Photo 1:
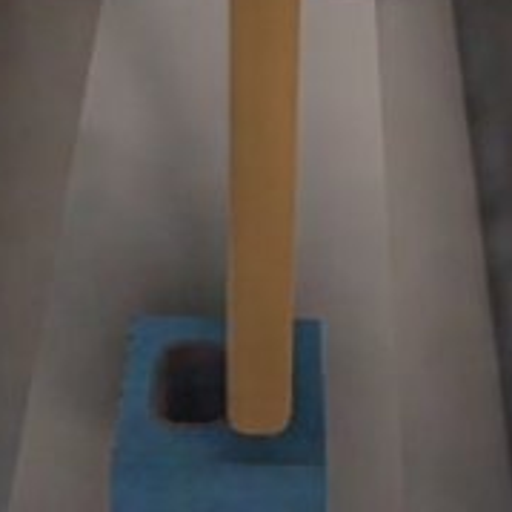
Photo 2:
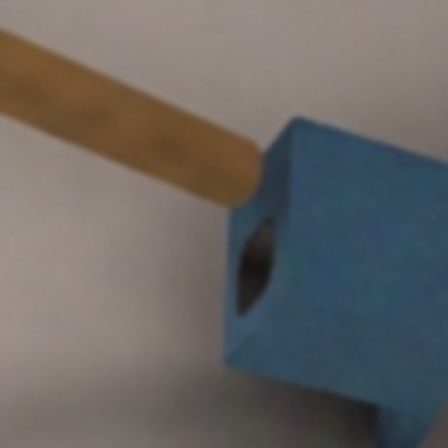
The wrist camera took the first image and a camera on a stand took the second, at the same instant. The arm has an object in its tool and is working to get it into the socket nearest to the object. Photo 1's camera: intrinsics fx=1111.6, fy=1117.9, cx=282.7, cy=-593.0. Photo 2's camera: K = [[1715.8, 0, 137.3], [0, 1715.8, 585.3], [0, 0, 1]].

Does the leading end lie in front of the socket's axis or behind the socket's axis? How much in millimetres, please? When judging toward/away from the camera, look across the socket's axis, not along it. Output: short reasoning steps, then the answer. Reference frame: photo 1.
Photo 1: leading end at [259, 403], socket at [195, 383]
Photo 2: leading end at [248, 179], socket at [255, 267]
Let g be the gap along the axis, d the offset away from photo 1's camera, and s the offset to the right in photo 1
s ≈ 7.3 mm
In photo 1 it looks -2.1 mm out along the axis: 0.66 g + 0.75 d - 0.02 s = -2.1
In photo 2 it looks 3.4 mm out along the axis: 0.94 g + 0.27 d + 0.22 s = 3.4
Solving: g = 3.6 mm, d = -5.7 mm
Answer: In front, 5.7 mm
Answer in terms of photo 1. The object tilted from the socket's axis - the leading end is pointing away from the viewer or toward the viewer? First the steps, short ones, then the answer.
If it were straight, the object would be seen about 40° from end-on
It's seen about 31° from end-on
Its back end leans 40 - 31 = 9° toward the viewer, so its leading end points away from the viewer
Answer: Away
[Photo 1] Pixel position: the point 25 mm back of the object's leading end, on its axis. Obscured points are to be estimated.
[261, 236]
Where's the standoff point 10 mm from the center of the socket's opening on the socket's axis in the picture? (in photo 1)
[194, 307]
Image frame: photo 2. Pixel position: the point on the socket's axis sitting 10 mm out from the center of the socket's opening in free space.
[174, 245]
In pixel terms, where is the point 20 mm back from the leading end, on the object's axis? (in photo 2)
[94, 112]
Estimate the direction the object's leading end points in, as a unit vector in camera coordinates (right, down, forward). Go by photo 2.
[0.85, 0.25, 0.46]
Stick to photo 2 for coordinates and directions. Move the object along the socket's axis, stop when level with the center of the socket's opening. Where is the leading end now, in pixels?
[276, 187]
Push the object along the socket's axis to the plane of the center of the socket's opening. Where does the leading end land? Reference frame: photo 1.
[259, 430]
